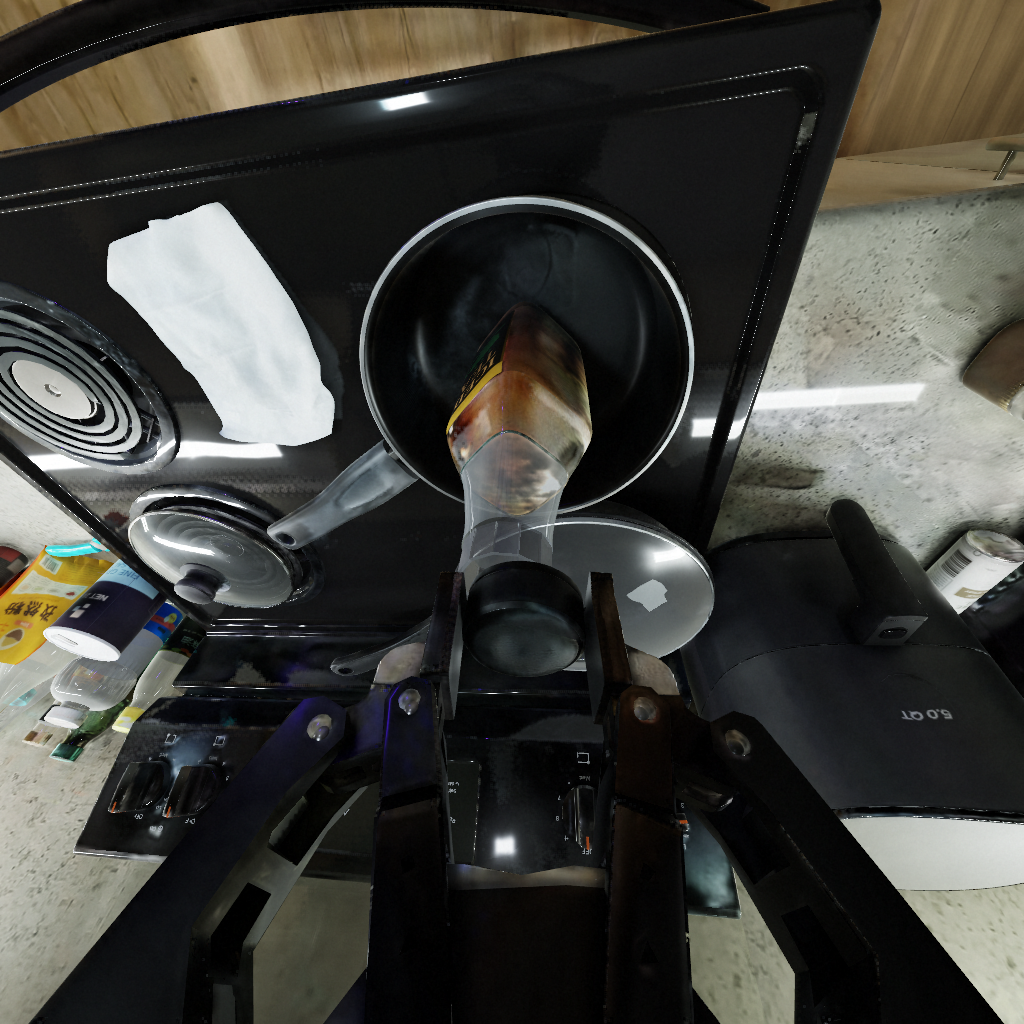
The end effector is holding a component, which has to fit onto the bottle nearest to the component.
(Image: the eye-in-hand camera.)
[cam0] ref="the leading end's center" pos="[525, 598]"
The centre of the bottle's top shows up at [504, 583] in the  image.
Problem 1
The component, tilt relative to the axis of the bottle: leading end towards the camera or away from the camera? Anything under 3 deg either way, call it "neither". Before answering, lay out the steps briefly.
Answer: If it were straight, the component would be seen about 56° from end-on
It's seen about 48° from end-on
Its tail end leans 56 - 48 = 8° towards the camera, so its leading end points away from the camera
=> away

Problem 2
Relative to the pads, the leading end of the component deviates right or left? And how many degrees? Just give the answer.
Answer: right, 2 deg

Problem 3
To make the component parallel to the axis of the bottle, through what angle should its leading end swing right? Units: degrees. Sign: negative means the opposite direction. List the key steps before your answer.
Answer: Leading end at [525, 598]
10 mm back along its center line: [525, 621]
If it were straight, that would be at [524, 623]
The difference has a component of 0.2 px right
At about 3.02 px/mm, that's 0.2 / 3.02 = 0.1 mm
Its tail end leans asin(0.1 / 10) = 1° that way, so its leading end points left
=> 1
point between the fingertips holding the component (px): [525, 590]
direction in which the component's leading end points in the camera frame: [0.06, -0.59, 0.81]
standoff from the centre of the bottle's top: 6.0 mm
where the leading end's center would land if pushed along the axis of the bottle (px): [526, 584]
